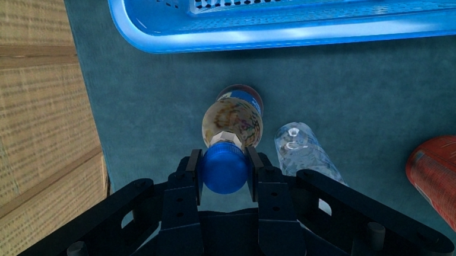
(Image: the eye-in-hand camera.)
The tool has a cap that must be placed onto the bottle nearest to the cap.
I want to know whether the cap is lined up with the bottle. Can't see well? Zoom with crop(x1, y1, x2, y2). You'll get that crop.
crop(180, 110, 280, 210)
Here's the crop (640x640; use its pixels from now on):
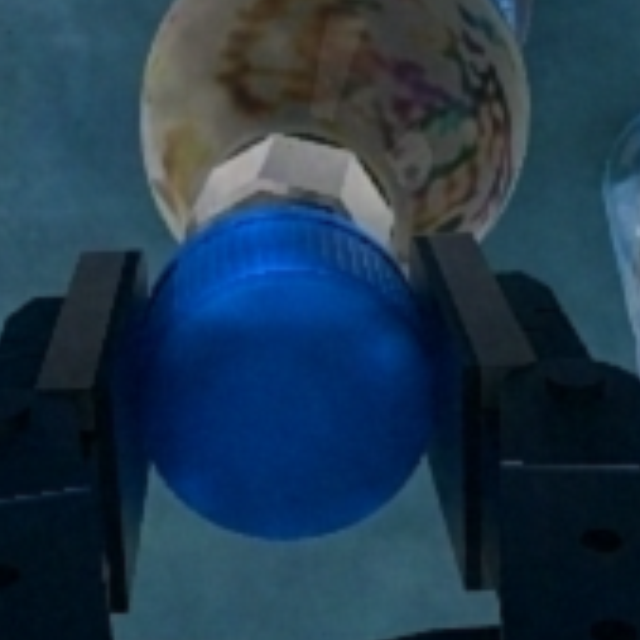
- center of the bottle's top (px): (277, 277)
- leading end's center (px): (281, 338)
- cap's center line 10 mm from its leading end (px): (285, 376)
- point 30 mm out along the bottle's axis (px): (231, 413)
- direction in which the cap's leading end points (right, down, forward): [-0.06, -0.24, 0.97]
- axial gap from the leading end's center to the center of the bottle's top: 11 mm
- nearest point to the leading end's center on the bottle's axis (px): (262, 322)
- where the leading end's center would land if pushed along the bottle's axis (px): (295, 292)
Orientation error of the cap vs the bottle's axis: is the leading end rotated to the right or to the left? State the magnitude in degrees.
9° left
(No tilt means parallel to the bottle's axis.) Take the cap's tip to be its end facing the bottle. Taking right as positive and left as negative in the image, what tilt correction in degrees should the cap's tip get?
9°
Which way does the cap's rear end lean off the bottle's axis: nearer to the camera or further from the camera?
nearer
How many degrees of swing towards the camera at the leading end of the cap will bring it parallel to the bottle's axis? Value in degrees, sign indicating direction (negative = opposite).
8
